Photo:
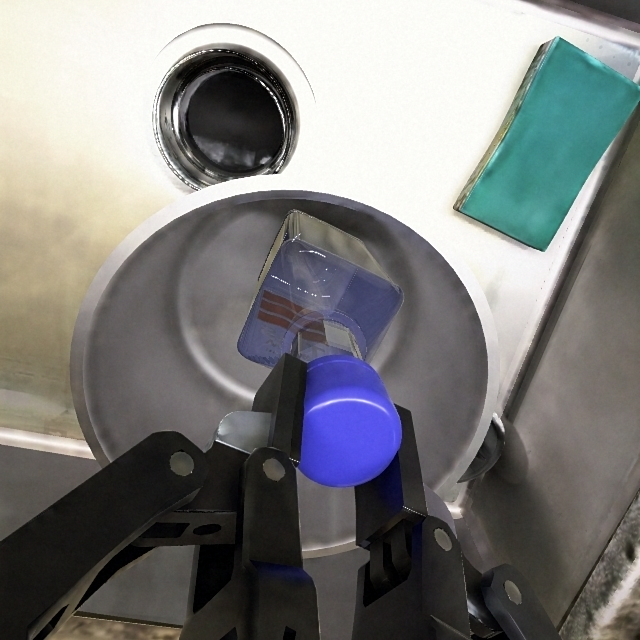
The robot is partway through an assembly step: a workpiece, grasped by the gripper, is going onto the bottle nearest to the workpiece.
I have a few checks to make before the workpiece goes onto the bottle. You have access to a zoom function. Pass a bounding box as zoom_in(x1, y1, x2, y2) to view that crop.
zoom_in(240, 320, 400, 480)
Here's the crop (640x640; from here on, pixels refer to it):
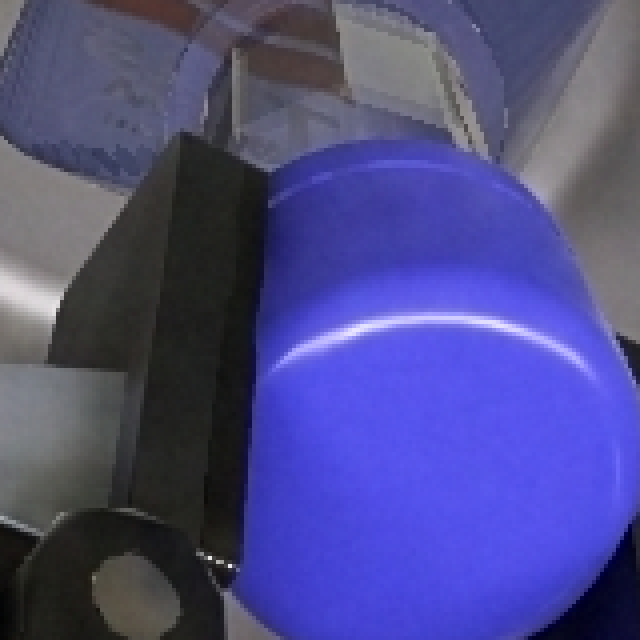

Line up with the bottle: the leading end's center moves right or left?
left

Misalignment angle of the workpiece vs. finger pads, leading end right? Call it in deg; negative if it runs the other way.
-1

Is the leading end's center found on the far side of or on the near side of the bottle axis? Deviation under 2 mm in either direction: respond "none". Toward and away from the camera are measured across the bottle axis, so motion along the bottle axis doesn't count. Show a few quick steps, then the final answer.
Leading end at (379, 326), bottle at (351, 228)
Gap along the axis ≈ 11.8 mm
Pushed straight on, it lands at (367, 255)
Its miss has a component of 29.0 px to the far side
Scale that way ≈ 10.81 px/mm
Offset = 29.0 / 10.81 = 2.7 mm
Answer: far side

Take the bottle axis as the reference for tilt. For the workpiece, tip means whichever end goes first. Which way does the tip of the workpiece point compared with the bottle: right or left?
Left

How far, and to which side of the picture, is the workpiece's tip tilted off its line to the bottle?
4° to the left

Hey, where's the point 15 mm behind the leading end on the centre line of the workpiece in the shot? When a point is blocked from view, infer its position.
(411, 434)

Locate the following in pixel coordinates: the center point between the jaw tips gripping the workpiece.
(379, 315)

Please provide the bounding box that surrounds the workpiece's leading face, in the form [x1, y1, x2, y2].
[175, 139, 579, 501]

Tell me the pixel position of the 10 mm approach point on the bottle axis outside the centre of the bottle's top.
(360, 286)

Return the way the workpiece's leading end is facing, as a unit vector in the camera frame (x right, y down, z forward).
[-0.11, -0.32, 0.94]

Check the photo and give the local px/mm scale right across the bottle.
12.1

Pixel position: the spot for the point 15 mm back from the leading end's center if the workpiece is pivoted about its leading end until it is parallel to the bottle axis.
(397, 436)

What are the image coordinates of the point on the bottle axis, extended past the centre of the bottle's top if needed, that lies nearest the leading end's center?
(361, 298)

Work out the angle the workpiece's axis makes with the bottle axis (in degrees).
4
